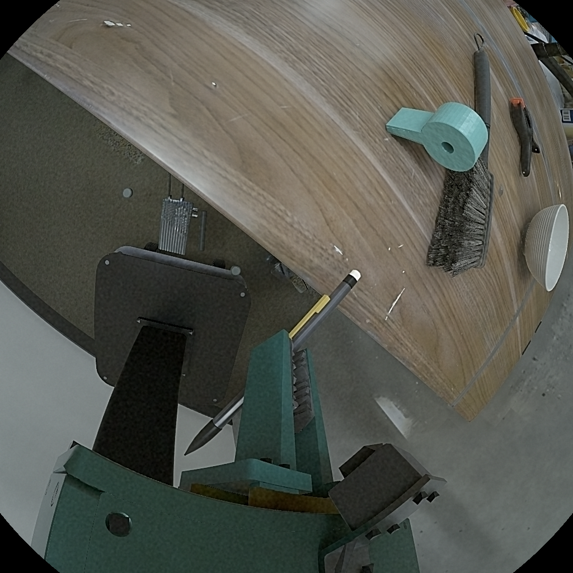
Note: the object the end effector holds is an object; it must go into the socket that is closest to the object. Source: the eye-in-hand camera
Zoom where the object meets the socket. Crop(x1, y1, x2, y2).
crop(280, 100, 540, 360)
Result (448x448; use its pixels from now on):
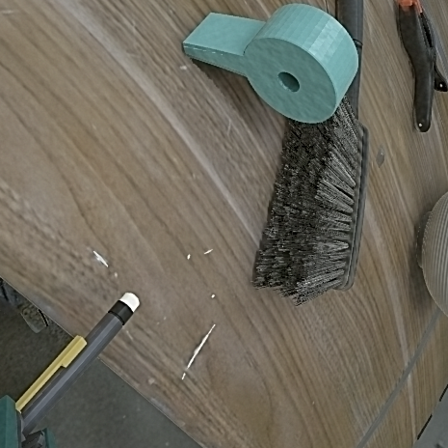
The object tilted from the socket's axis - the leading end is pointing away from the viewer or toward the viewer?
away
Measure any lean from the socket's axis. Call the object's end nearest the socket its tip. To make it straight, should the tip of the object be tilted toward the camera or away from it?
The tip should be tilted 16° toward the camera.
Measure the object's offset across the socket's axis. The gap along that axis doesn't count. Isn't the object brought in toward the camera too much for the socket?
No
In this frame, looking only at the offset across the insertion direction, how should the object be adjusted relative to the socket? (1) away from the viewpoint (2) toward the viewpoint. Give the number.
2
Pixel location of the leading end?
(133, 297)
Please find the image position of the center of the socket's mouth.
(288, 82)
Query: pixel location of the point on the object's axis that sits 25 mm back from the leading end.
(88, 350)
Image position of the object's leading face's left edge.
(126, 291)
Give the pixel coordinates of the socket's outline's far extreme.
(284, 88)
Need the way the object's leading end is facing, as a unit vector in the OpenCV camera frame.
[0.68, -0.71, 0.19]
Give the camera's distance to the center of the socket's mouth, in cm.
20.3 cm
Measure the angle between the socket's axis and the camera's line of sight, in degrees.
48
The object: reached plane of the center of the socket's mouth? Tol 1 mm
no
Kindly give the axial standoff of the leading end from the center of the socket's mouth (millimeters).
116.9
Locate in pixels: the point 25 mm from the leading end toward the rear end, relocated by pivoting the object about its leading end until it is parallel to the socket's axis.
(87, 352)
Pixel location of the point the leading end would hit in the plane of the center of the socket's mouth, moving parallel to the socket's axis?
(291, 87)
